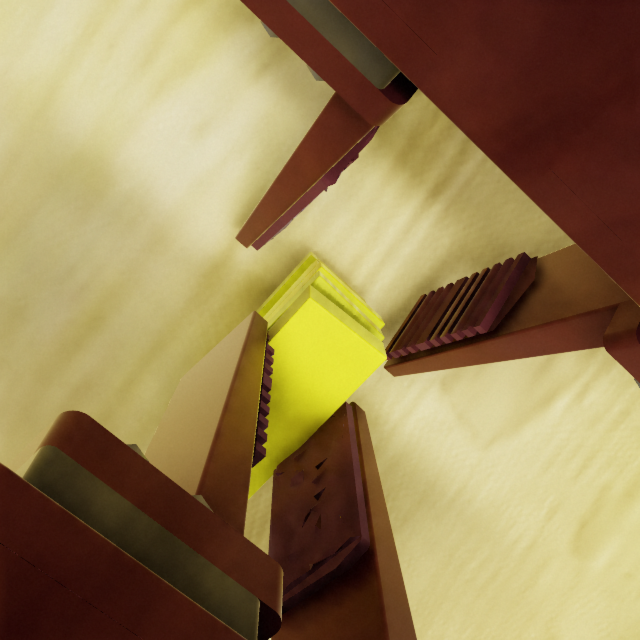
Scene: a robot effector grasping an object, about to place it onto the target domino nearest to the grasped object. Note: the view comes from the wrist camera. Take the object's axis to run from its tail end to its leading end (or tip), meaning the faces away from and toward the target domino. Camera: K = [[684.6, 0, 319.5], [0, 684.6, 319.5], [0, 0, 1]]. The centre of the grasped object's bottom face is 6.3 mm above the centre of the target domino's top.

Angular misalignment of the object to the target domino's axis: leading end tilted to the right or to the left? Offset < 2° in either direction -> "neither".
neither
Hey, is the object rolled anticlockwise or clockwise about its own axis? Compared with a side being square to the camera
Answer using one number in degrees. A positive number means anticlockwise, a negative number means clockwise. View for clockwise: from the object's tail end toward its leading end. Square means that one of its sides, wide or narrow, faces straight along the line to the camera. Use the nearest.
-35.6
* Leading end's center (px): (276, 389)
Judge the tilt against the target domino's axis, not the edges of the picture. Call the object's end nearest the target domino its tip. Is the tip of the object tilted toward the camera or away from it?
toward
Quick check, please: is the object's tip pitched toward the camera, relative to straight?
Yes
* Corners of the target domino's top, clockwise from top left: (319, 274), (386, 338), (245, 477), (177, 419)
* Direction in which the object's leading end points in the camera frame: [-0.02, -0.39, 0.92]
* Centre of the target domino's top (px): (281, 379)
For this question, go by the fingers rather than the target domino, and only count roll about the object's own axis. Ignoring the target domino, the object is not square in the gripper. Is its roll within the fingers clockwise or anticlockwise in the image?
Anticlockwise
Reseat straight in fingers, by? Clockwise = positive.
+5.7°
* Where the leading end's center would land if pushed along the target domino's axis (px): (277, 379)
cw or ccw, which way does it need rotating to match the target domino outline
cw
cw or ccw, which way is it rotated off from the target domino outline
ccw
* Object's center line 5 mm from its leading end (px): (276, 401)
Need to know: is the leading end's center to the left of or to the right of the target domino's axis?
Left
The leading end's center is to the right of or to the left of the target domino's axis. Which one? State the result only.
Left
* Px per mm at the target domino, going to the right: 4.5
